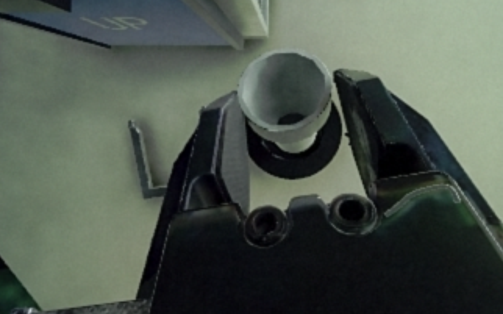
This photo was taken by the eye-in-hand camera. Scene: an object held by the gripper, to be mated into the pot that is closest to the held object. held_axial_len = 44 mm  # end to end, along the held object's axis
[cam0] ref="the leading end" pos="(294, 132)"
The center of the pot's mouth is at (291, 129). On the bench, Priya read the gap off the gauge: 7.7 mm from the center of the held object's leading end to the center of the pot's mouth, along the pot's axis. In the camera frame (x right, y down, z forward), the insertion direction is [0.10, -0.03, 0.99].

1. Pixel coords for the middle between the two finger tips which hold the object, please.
(284, 91)
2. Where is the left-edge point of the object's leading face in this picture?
(272, 132)
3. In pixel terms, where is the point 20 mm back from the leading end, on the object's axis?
(290, 115)
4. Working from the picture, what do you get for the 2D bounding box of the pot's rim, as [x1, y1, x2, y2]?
[260, 99, 321, 160]
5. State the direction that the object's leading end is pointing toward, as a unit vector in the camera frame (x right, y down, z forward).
[0.18, 0.42, 0.89]
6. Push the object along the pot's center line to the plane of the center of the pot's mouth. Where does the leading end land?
(294, 130)
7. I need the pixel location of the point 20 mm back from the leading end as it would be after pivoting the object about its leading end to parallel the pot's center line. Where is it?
(294, 137)
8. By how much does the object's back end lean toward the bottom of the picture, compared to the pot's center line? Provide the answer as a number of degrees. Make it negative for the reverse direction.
-27
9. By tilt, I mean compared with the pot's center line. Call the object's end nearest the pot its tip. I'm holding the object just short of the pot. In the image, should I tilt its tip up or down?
Up
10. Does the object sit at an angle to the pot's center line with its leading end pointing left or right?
Right
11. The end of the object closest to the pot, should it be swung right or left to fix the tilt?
It should be swung left.
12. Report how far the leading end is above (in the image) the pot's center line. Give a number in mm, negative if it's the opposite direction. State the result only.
-0.5
